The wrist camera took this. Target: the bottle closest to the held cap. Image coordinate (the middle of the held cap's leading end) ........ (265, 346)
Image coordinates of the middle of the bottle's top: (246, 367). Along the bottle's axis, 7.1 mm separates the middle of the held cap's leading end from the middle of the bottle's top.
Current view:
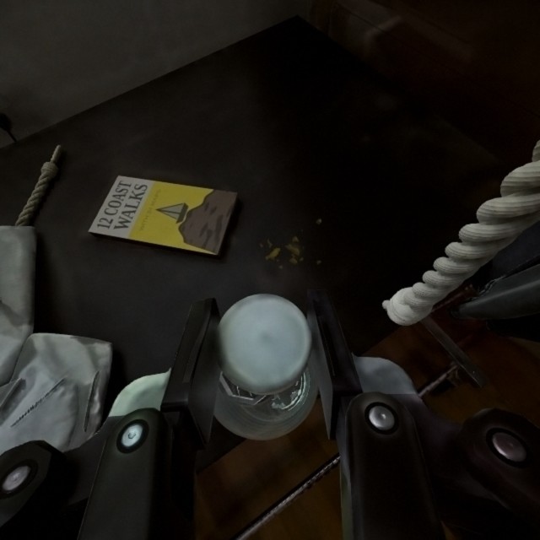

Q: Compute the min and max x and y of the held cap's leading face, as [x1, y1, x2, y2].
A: [222, 304, 310, 394]
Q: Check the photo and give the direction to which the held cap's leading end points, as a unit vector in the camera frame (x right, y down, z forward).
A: [0.08, 0.45, 0.89]
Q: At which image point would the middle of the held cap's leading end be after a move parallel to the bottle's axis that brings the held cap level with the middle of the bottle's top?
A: (267, 349)
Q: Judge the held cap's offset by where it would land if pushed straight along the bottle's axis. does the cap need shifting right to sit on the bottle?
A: no
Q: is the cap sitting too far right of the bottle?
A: yes
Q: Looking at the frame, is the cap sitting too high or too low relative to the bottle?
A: Too high
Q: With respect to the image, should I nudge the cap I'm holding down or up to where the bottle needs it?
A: down
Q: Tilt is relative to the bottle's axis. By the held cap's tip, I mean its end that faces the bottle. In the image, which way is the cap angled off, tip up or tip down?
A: Tip down
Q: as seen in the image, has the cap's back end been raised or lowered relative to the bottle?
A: it's been raised.
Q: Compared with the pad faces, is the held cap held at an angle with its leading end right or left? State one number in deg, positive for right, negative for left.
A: +1.2
